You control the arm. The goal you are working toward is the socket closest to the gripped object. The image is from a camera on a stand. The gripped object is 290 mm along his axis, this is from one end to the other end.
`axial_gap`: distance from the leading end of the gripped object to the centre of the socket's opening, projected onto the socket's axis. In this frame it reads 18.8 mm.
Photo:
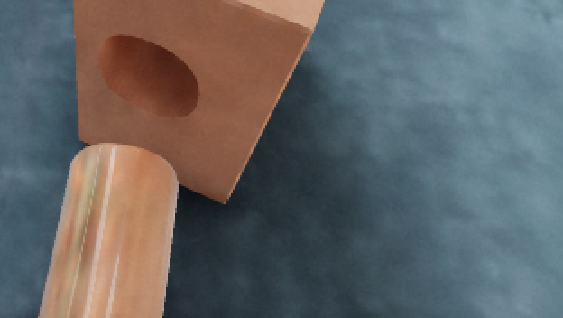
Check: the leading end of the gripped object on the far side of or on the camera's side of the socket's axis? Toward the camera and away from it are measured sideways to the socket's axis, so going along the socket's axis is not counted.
far side

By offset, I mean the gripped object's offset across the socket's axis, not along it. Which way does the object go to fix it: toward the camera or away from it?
Toward the camera, 3 mm.

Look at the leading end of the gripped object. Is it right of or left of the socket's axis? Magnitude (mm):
4 mm right

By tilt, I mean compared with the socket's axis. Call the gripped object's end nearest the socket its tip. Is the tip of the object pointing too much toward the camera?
No

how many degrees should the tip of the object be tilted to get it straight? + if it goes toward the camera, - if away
+6.2°
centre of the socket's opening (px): [147, 79]
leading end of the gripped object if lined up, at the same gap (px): [109, 159]
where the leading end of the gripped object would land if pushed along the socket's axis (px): [161, 93]
